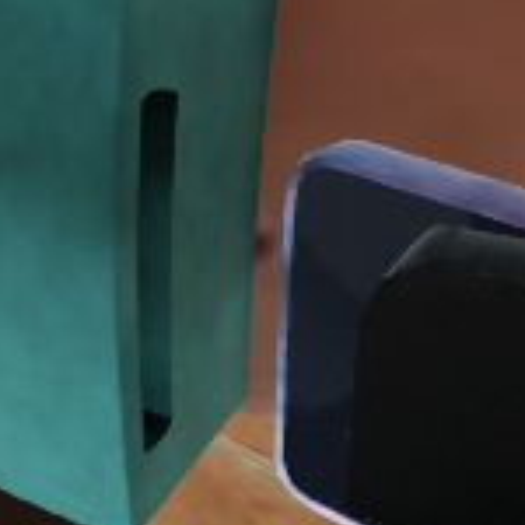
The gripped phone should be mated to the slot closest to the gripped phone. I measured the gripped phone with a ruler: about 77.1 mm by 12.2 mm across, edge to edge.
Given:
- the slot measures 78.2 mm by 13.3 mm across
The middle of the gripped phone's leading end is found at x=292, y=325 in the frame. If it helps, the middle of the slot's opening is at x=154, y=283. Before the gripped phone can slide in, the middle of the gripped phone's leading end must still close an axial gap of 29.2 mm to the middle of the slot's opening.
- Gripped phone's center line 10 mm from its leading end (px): x=335, y=344
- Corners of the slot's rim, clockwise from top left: x=142, y=94, x=179, y=82, x=172, y=426, x=144, y=458
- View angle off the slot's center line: 63 deg
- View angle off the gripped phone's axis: 60 deg
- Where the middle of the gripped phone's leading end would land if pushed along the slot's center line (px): x=159, y=289
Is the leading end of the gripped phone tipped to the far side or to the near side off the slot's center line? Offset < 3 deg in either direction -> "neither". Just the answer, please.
Far side
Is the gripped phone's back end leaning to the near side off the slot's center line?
Yes
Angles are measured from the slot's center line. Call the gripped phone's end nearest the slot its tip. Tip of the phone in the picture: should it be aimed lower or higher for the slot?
lower
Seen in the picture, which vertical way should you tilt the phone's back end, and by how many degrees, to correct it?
Up, 8°
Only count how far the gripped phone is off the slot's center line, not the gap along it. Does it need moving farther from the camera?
No.
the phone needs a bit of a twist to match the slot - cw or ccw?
cw
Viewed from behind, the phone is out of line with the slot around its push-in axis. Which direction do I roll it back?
Clockwise
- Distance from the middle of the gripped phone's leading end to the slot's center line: 3.0 mm
